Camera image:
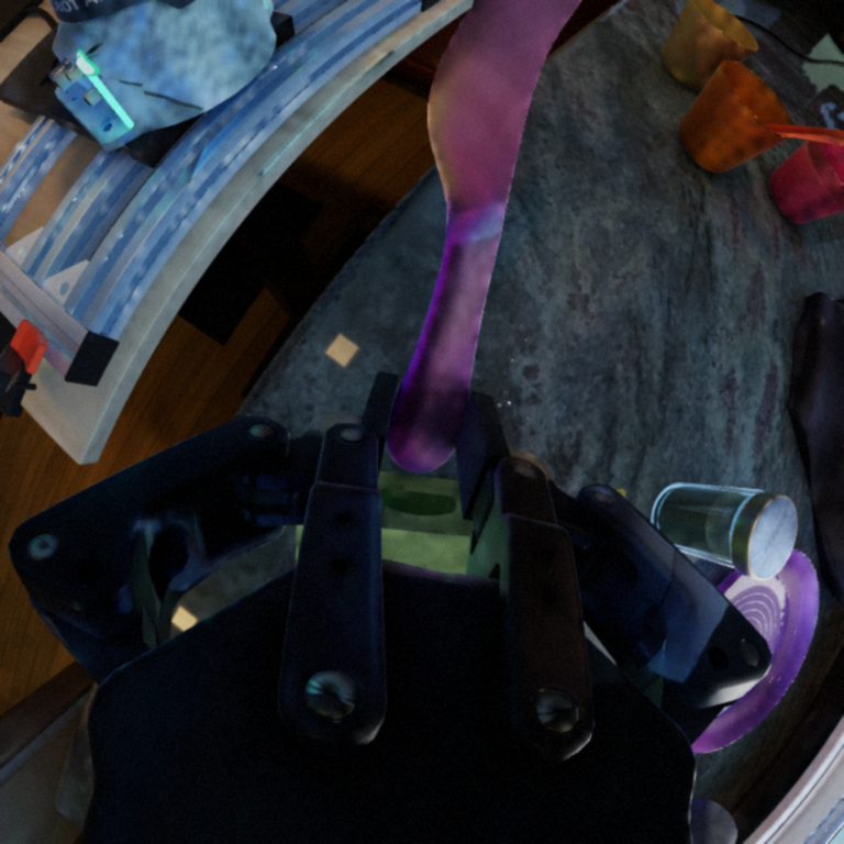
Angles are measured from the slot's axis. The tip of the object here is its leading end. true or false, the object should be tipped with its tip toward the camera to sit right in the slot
true

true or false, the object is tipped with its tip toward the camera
false

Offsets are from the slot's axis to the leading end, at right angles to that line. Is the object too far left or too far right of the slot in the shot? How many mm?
Left, 4.2 mm

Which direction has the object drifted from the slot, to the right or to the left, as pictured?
It has drifted to the left.

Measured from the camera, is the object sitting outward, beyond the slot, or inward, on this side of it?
Inward

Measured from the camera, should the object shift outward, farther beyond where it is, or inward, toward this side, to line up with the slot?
Outward
